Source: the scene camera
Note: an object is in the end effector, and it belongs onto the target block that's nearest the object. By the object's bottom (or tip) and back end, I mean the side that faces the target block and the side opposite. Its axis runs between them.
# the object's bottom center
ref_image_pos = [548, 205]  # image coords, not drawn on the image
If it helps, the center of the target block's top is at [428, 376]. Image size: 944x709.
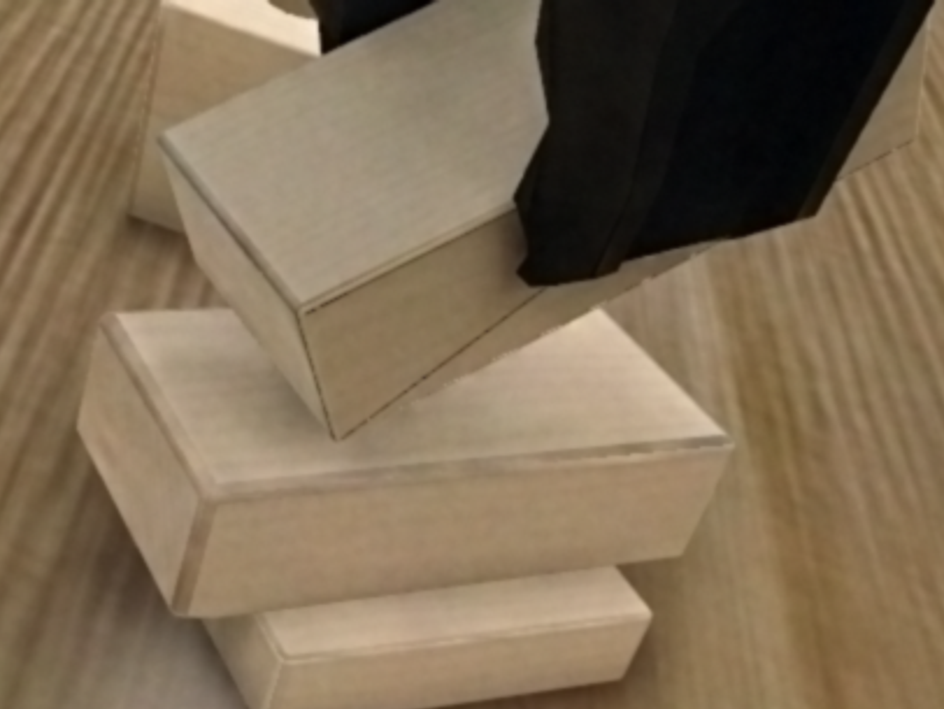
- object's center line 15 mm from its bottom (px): [534, 67]
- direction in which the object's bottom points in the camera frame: [0.16, 0.56, 0.81]

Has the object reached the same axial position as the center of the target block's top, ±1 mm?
no
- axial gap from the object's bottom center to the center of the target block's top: 2.0 cm
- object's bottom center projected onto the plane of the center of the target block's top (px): [484, 386]

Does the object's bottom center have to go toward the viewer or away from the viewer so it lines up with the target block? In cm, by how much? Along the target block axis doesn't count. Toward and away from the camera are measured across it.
toward, 0.2 cm

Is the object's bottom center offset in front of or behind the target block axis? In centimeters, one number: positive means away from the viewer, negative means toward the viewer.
0.2

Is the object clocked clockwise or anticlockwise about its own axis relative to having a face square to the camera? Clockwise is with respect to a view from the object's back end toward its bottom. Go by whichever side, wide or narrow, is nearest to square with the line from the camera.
anticlockwise

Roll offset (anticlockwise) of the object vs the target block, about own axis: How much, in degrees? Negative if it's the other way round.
1

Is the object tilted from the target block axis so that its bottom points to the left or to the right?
right

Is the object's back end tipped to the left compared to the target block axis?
yes

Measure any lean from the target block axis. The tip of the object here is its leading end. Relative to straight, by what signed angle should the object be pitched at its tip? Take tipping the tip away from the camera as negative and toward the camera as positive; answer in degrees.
+19°

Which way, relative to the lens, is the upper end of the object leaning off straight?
Toward the lens
